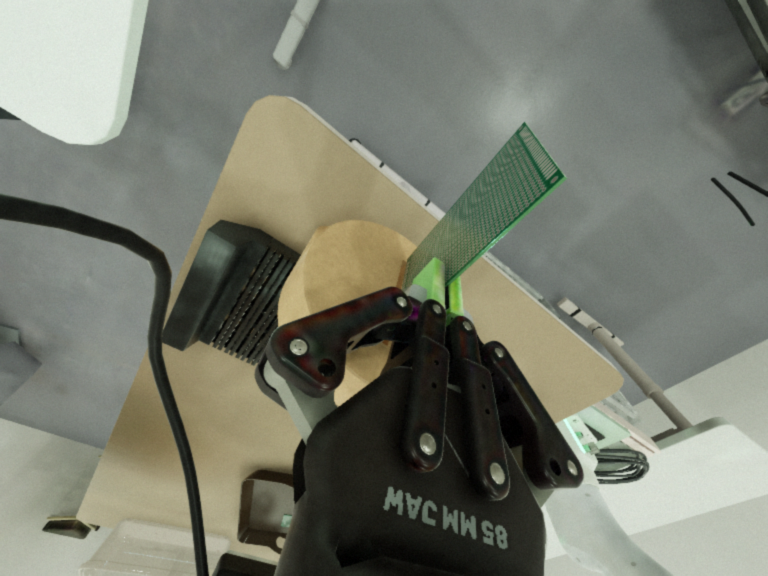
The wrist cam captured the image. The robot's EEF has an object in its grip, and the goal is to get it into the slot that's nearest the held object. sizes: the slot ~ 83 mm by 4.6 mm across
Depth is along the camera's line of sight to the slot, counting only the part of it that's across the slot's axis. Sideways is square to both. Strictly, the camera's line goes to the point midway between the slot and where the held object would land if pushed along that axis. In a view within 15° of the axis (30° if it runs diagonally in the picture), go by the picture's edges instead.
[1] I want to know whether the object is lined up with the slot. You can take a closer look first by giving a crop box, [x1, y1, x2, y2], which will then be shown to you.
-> [350, 70, 640, 360]
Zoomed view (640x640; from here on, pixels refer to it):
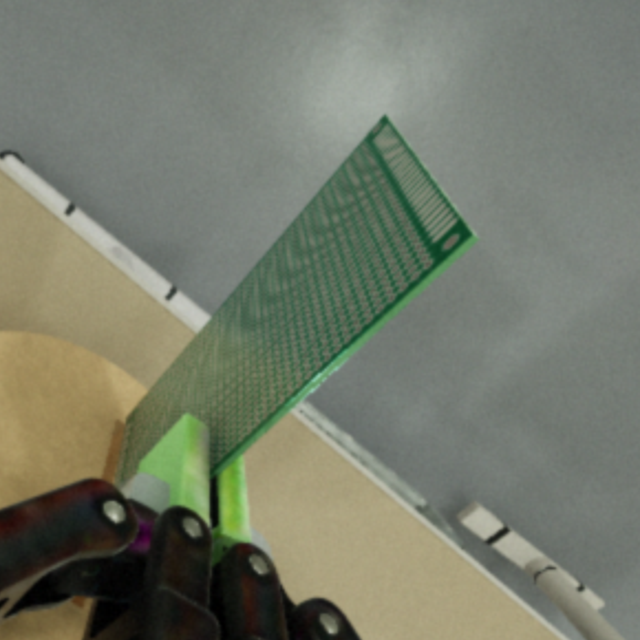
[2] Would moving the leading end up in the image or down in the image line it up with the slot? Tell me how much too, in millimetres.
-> Down, 0.8 mm
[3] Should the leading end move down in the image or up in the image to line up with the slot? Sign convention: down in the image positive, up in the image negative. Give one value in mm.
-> 0.8
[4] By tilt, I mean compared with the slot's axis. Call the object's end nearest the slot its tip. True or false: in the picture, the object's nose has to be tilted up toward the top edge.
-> True
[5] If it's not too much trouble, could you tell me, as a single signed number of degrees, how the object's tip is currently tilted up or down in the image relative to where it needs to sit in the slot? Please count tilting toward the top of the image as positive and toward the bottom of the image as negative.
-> -8°
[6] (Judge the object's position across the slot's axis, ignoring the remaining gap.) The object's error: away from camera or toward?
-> Away from the camera.
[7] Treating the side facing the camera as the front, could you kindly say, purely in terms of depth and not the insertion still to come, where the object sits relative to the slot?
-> Behind it
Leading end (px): [114, 489]
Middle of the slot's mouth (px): [102, 501]
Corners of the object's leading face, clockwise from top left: [126, 416], [130, 418], [98, 584], [93, 581]
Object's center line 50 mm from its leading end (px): [209, 388]
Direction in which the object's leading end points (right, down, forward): [-0.49, 0.57, 0.65]
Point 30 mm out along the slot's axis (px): [161, 456]
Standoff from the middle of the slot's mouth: 5.3 mm
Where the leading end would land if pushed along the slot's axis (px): [104, 496]
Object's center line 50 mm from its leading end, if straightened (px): [224, 406]
